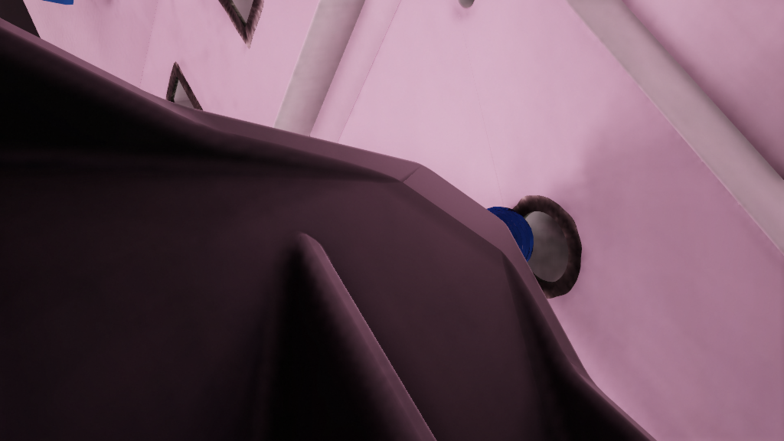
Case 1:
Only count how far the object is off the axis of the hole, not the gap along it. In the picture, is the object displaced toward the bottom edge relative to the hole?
No
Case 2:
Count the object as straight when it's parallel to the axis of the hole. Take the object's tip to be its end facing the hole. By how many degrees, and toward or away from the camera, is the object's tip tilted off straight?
27 degrees, away from the camera.
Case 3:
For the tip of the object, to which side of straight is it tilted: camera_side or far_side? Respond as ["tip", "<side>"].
["tip", "far_side"]
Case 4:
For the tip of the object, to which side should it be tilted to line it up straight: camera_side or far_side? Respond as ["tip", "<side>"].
["tip", "camera_side"]
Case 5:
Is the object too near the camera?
No
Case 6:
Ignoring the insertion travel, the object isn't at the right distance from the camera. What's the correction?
Bring it closer to the camera.
